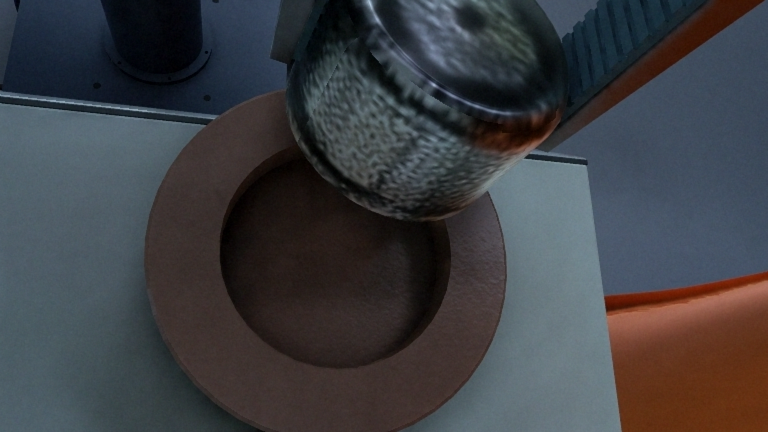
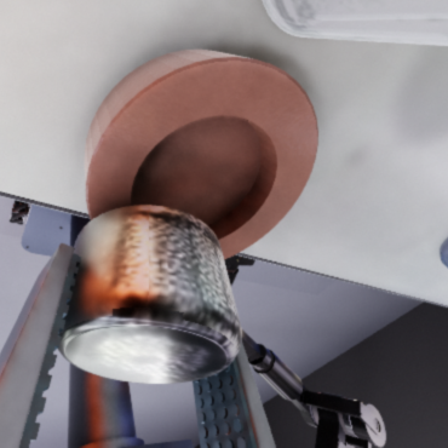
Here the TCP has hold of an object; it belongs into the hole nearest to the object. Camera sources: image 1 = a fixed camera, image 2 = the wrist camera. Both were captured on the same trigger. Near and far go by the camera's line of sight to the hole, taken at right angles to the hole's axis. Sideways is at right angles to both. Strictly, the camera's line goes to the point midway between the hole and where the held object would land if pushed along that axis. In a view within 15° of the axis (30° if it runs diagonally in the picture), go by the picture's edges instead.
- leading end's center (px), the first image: (393, 123)
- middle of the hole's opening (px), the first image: (341, 247)
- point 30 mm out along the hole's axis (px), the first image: (367, 214)
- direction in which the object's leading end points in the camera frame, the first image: [-0.41, 0.46, 0.79]
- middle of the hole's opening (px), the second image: (204, 192)
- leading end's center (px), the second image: (146, 257)
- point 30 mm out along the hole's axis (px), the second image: (240, 239)
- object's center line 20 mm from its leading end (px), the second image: (145, 299)
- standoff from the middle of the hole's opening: 9 mm
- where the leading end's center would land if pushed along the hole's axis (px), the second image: (142, 243)
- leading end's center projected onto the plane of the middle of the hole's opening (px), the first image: (385, 136)

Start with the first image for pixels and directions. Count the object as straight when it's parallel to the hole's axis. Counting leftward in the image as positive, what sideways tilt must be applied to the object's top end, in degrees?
9°

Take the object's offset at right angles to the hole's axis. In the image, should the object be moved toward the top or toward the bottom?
Bottom

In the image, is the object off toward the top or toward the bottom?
Top

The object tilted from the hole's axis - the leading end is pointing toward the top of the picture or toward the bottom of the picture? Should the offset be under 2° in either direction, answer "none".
down

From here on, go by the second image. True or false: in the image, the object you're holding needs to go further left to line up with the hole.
False

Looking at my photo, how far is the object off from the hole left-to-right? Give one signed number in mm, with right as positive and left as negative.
-35 mm
